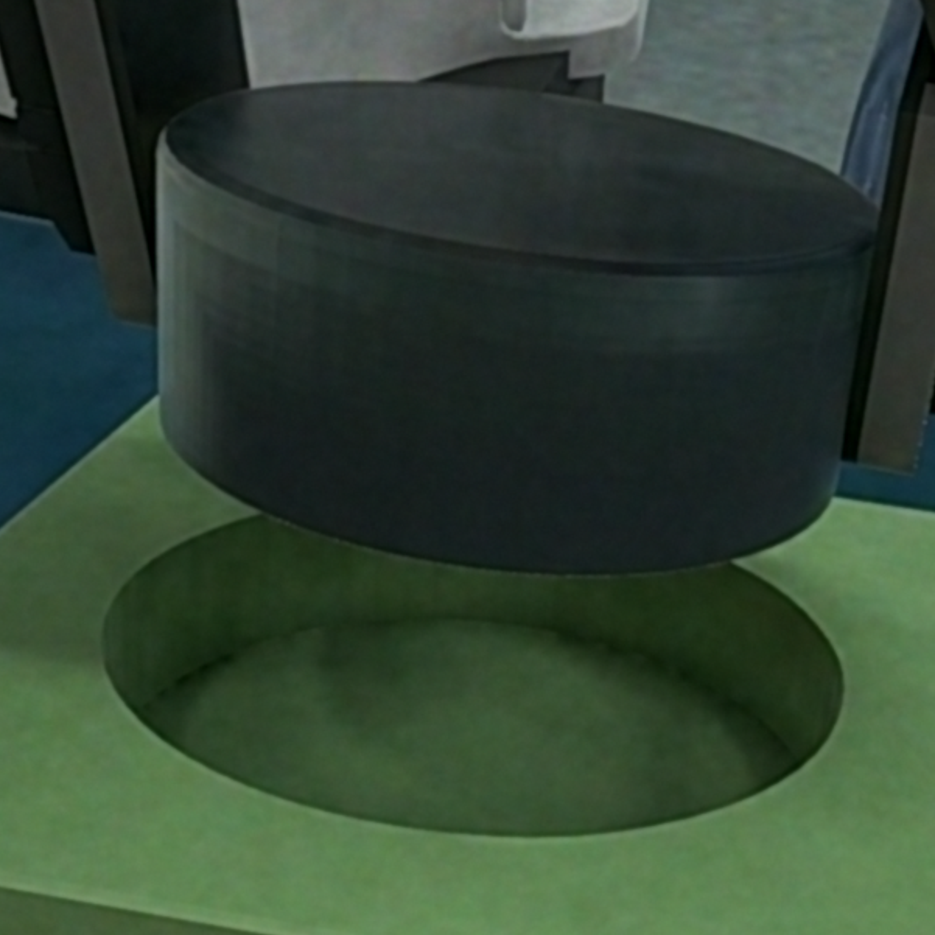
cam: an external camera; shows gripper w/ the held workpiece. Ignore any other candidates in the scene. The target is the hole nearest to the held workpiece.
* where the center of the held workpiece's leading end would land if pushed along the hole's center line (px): [490, 599]
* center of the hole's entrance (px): [479, 638]
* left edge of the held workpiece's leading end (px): [161, 395]
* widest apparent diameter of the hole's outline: 741 px
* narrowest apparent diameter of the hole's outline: 336 px
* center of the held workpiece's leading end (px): [503, 433]
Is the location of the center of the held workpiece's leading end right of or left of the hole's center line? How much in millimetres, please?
0.8 mm right
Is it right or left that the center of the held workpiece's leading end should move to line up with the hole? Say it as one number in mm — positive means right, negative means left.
-0.8
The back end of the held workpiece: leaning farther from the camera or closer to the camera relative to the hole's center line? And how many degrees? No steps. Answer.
0°
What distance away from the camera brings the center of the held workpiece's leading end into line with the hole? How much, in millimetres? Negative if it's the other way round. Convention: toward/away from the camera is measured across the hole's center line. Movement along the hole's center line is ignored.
-8.4
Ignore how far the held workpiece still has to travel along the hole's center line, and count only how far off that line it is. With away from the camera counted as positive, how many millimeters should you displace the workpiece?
-8.4 mm
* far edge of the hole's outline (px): [490, 497]
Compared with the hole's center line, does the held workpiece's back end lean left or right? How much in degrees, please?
1° right
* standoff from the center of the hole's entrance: 16.6 mm
